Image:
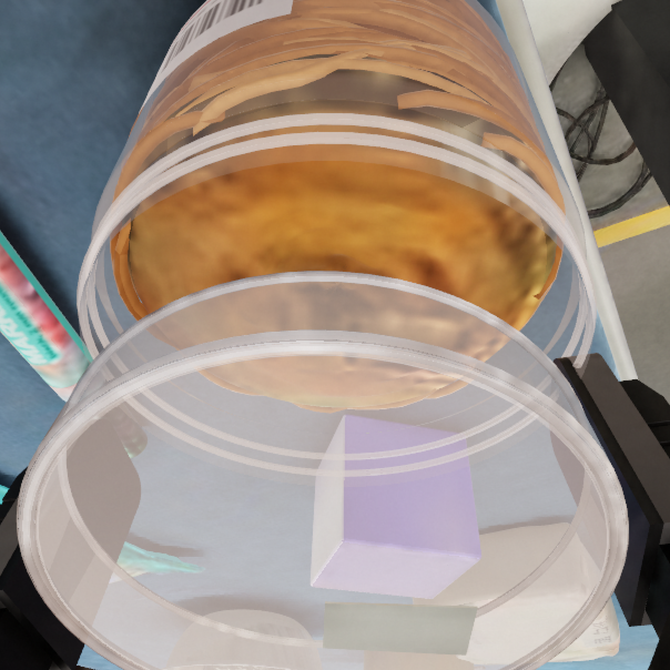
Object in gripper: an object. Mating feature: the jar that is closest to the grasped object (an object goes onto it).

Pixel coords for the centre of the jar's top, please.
[335, 363]
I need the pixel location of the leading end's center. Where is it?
[325, 503]
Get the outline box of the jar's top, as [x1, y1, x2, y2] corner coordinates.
[75, 133, 595, 477]
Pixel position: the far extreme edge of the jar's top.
[330, 477]
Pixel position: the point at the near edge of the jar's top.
[344, 132]
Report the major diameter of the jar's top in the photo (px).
521 px
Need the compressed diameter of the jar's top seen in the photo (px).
341 px
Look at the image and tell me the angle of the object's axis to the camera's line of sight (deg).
49°
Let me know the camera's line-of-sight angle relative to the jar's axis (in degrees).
52°
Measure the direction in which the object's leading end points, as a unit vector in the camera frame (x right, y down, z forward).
[0.01, -0.57, 0.82]
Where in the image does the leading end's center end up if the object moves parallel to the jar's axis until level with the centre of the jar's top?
[329, 408]
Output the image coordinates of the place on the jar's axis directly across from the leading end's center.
[331, 463]
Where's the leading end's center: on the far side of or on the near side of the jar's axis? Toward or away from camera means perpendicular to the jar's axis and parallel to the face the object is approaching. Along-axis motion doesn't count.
Far side
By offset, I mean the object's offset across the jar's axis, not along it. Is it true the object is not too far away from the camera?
No
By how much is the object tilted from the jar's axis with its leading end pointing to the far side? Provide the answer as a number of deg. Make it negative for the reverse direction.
16
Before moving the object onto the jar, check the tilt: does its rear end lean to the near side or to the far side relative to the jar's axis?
Near side
